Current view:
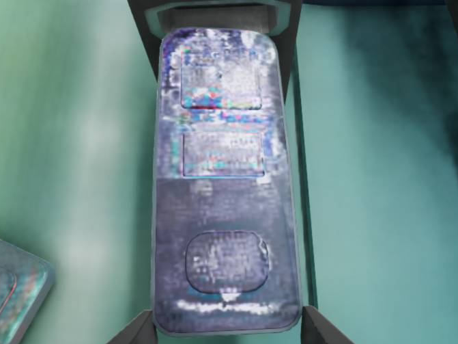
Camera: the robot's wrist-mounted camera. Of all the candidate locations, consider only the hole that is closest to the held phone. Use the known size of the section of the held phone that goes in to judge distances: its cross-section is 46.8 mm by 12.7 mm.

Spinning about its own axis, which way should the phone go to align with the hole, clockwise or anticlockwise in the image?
It should go anticlockwise.
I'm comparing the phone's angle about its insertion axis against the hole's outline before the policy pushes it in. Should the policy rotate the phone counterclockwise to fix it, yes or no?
Yes.
